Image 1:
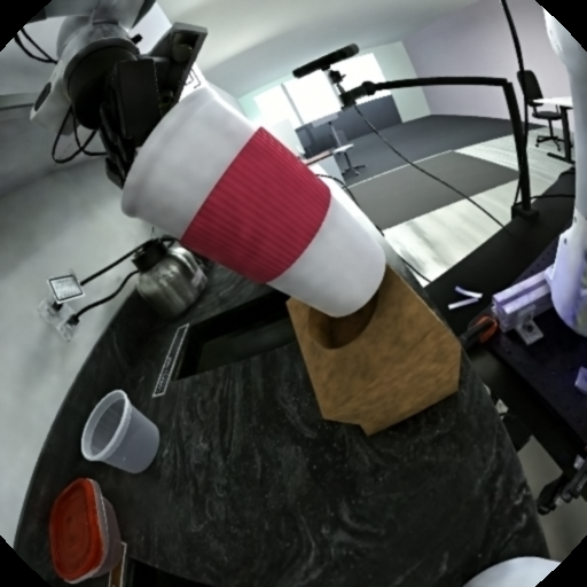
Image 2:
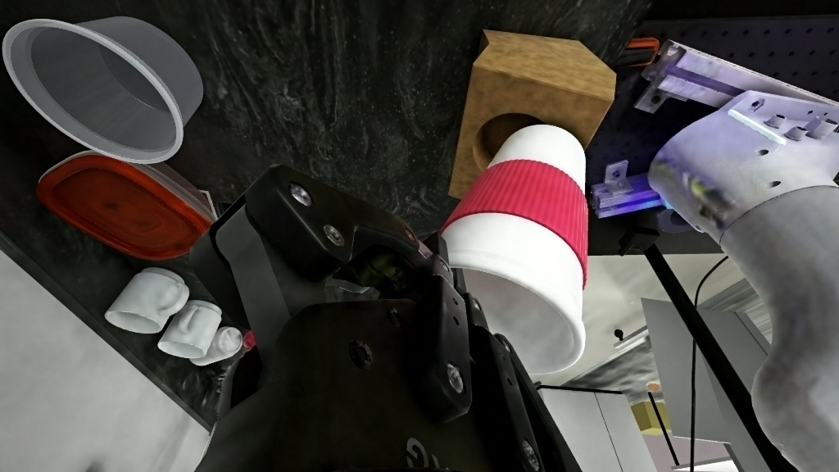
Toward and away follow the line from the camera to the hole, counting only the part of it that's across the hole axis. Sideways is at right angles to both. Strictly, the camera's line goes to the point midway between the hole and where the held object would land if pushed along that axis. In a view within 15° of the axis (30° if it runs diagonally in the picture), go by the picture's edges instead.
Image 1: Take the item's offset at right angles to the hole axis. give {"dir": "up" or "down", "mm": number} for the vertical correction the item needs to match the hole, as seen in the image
{"dir": "down", "mm": 22.7}
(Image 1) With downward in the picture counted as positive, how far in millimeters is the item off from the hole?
-22.7 mm
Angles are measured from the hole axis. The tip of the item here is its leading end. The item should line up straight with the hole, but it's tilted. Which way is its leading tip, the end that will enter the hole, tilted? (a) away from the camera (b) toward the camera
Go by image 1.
b
